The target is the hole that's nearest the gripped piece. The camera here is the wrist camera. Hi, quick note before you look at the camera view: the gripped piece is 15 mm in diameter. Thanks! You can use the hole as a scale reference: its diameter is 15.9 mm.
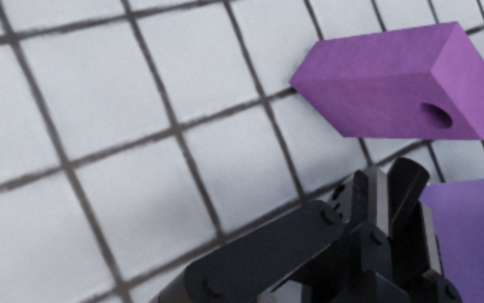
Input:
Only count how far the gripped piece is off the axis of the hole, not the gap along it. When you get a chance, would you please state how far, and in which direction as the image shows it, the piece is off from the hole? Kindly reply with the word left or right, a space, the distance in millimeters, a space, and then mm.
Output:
right 1.6 mm

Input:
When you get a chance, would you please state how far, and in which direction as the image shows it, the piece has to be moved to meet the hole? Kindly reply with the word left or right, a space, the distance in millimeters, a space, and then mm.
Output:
left 1.6 mm

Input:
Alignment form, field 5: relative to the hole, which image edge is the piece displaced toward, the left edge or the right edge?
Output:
Right edge

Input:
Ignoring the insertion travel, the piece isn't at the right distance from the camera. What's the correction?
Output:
Bring it closer to the camera.

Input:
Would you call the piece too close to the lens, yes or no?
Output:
No

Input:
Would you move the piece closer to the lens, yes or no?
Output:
Yes
